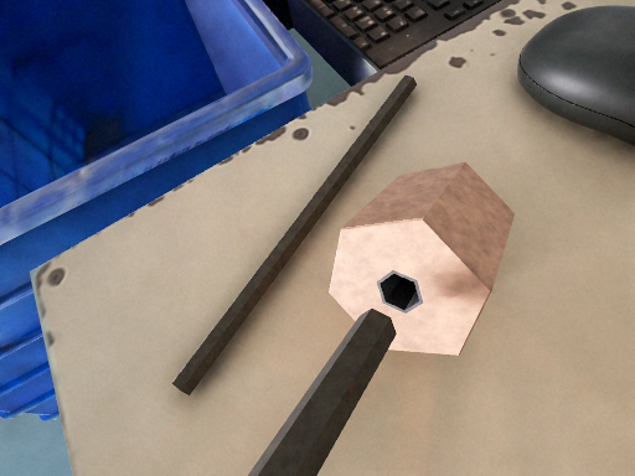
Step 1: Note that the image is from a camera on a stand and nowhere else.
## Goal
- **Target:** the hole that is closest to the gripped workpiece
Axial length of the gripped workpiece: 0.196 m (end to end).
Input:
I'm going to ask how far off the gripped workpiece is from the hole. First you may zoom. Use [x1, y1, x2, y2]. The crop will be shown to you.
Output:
[250, 200, 470, 420]
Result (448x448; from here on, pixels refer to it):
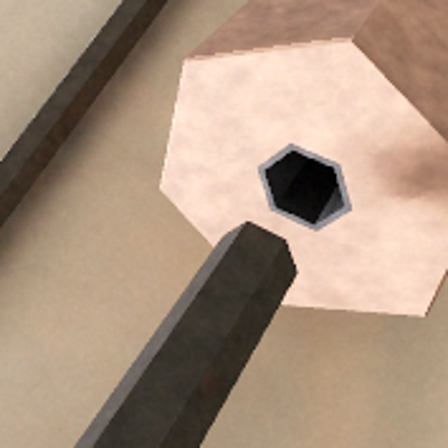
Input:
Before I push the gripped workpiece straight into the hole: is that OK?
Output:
Not yet. Tilt the gripped workpiece's rear end 5° nearer to the camera, pivoting on its leading end. Then guide it straight in.
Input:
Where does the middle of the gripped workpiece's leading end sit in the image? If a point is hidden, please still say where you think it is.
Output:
(259, 253)
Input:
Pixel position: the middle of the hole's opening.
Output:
(303, 188)
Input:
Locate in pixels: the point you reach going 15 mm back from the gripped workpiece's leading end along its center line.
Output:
(204, 341)
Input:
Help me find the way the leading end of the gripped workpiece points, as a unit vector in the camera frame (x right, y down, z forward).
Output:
[0.52, -0.49, 0.70]
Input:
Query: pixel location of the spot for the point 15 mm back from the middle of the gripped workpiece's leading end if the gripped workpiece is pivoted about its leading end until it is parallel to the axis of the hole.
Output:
(207, 335)
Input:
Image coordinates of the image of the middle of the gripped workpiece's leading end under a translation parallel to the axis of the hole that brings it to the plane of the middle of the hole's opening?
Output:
(302, 187)
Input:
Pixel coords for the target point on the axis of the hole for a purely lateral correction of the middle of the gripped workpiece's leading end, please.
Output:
(261, 254)
